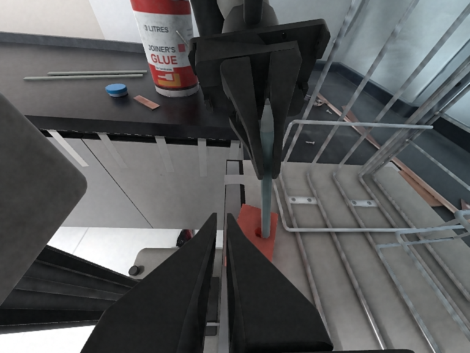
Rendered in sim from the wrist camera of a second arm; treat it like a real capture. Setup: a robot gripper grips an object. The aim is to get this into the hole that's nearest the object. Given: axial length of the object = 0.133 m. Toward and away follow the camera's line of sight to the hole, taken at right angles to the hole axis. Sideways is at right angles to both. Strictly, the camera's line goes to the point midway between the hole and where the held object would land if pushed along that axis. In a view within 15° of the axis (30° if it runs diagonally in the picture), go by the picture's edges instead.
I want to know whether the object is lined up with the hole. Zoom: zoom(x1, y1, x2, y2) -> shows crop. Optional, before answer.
zoom(230, 190, 330, 290)
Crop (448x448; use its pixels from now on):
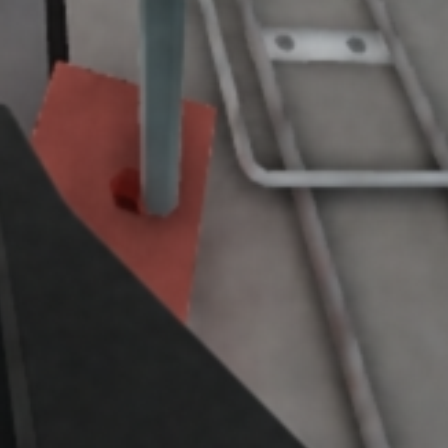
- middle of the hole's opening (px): (132, 190)
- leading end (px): (159, 200)
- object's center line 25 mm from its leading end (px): (160, 134)
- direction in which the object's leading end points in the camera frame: [0.11, 0.80, 0.59]
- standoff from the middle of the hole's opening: 3.5 mm
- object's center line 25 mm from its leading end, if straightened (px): (183, 156)
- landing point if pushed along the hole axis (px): (156, 206)

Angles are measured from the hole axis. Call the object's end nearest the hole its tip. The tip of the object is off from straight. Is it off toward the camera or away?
toward

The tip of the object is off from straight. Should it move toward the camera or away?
away

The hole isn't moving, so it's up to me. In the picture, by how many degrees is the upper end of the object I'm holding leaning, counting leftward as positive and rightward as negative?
15°

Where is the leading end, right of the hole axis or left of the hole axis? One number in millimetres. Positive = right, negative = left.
+6.5

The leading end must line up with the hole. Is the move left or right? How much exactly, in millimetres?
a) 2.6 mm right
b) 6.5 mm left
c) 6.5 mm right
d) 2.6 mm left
b
